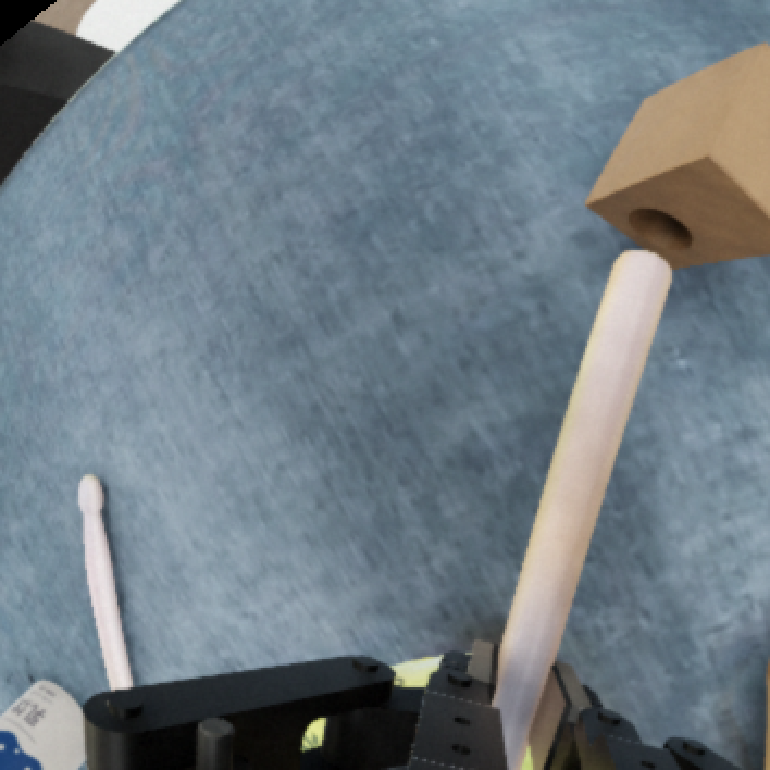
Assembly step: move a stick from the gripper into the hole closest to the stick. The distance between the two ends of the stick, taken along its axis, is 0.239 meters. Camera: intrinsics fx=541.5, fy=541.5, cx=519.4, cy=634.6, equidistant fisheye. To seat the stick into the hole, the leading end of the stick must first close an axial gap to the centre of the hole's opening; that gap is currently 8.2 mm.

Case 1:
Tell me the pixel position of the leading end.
[647, 258]

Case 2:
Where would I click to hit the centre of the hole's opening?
[660, 229]

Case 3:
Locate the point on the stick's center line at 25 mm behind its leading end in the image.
[622, 341]

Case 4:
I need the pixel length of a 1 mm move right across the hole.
4.0

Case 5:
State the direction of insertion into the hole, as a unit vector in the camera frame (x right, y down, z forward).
[0.40, -0.88, -0.23]

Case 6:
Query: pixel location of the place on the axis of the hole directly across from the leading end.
[649, 252]

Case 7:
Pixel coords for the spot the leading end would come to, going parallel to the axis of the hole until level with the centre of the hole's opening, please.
[658, 235]

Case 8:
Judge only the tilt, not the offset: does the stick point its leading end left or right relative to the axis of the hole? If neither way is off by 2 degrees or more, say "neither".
Left

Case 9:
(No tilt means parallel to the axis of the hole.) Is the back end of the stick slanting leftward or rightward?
It slants rightward.

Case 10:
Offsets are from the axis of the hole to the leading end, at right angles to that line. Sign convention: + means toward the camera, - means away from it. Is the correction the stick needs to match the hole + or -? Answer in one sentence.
The correction is +.

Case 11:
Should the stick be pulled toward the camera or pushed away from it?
pulled

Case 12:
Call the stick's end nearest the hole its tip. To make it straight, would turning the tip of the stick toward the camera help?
No

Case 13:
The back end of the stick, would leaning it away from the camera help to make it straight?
No
